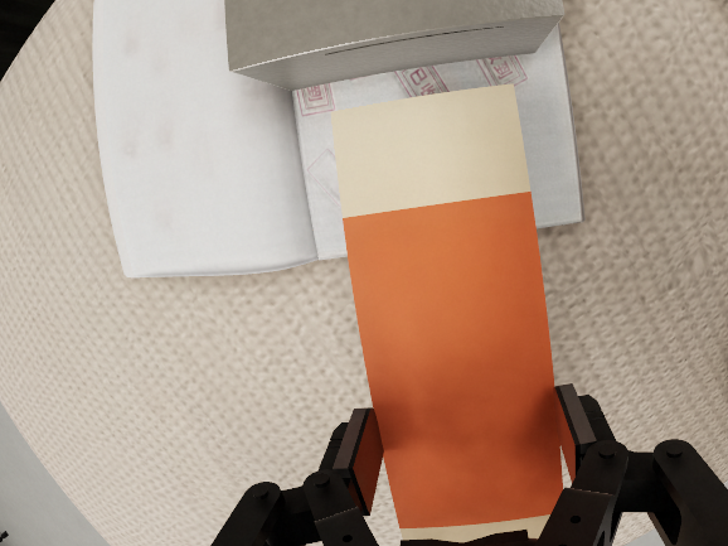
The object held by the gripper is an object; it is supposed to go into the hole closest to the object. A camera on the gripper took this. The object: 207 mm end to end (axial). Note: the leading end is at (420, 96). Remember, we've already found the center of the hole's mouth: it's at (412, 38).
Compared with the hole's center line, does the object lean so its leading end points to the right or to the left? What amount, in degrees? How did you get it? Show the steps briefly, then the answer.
Leading end at (420, 96)
50 mm back along its center line: (438, 234)
If it were straight, that would be at (439, 232)
The difference has a component of 0.8 px to the left
At about 2.79 px/mm, that's 0.8 / 2.79 = 0.3 mm
Its back end leans asin(0.3 / 50) = 0° that way
Answer: 0°
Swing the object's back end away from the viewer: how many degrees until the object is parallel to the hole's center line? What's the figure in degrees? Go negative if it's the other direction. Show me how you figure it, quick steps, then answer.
If it were straight, the object would be seen about 83° from end-on
It's seen about 73° from end-on
Its back end leans 83 - 73 = 10° toward the viewer, so its leading end points away from the viewer
Answer: 10
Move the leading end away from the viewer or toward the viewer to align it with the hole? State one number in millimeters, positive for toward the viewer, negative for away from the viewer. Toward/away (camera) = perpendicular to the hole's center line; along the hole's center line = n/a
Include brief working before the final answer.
Leading end at (420, 96), hole at (412, 38)
Gap along the axis ≈ 23.4 mm
Pushed straight in, it lands at (412, 34)
Its miss has a component of 3.7 px toward the viewer
Scale that way ≈ 0.68 px/mm
Offset = 3.7 / 0.68 = 5.4 mm
Answer: -5.4
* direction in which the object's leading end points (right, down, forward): [-0.14, -0.99, 0.01]
